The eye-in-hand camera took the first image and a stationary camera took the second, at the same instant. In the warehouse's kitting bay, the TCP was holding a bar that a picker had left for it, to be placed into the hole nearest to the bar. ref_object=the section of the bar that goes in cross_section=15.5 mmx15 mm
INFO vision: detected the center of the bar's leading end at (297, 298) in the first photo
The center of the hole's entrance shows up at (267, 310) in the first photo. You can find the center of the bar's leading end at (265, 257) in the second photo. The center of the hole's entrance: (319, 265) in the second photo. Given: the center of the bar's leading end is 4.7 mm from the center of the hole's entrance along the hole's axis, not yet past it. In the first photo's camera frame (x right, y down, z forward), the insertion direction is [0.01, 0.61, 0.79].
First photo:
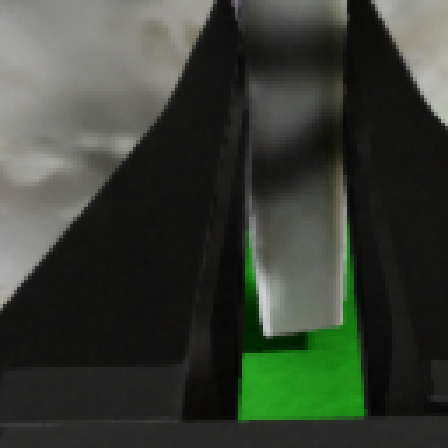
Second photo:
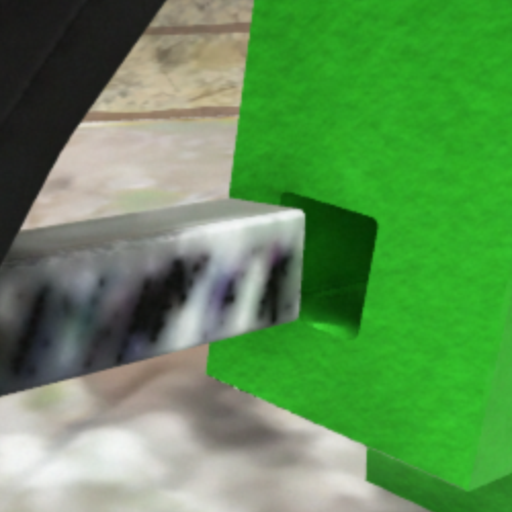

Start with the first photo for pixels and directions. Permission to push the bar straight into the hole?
No. Turn the bar 7° clockwise, as seen from its tail end. Shift the bar 5.8 mm to the left. Then slide it straight in.
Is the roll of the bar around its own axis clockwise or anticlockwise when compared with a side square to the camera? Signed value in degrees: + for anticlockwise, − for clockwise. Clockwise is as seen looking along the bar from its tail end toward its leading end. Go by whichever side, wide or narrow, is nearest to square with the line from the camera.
7
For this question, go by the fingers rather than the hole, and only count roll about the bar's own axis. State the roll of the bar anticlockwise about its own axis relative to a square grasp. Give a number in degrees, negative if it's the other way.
8
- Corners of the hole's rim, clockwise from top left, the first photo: (223, 273), (309, 268), (314, 350), (223, 355)
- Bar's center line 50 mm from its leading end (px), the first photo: (290, 136)
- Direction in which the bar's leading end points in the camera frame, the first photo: [0.01, 0.62, 0.79]
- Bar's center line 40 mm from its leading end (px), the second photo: (43, 305)
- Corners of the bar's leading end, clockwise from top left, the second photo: (226, 195), (310, 209), (304, 321), (223, 302)
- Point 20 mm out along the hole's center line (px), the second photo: (220, 286)
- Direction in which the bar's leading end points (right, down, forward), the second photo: [0.74, -0.22, 0.63]
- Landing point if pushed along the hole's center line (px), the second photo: (287, 253)
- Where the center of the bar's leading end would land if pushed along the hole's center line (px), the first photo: (297, 310)
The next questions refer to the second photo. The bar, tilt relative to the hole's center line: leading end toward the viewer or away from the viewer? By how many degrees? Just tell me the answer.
0°
